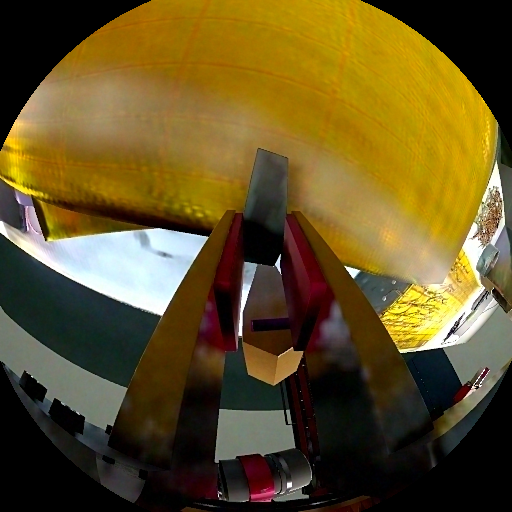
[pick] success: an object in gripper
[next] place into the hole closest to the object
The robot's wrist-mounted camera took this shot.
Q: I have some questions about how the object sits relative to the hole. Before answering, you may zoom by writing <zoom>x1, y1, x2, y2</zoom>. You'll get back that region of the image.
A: <zoom>140, 110, 440, 410</zoom>
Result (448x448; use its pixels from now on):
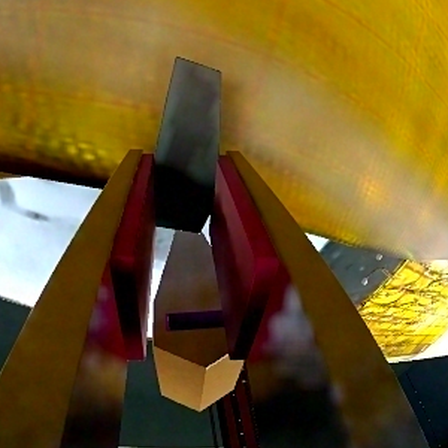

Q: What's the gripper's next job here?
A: Swing the object's back end 4° left and 5° towards the camera, pivoting on its leading end. Shift the object 5.4 mm right and 8.2 mm towards the camera. Then guide it straight in.

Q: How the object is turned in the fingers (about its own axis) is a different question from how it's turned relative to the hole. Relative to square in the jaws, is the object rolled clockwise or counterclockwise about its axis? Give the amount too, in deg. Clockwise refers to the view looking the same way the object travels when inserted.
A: Counterclockwise, 1°

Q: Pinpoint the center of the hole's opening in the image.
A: (200,320)

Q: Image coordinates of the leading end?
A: (183,231)

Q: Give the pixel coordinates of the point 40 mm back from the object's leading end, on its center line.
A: (193,73)

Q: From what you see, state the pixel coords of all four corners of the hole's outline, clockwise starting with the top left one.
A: (168,313), (229,309), (232,325), (168,330)

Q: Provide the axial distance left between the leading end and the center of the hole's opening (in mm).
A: 28.7 mm

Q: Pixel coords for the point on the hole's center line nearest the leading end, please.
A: (203,251)

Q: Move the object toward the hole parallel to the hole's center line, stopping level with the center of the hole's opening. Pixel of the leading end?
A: (183,300)
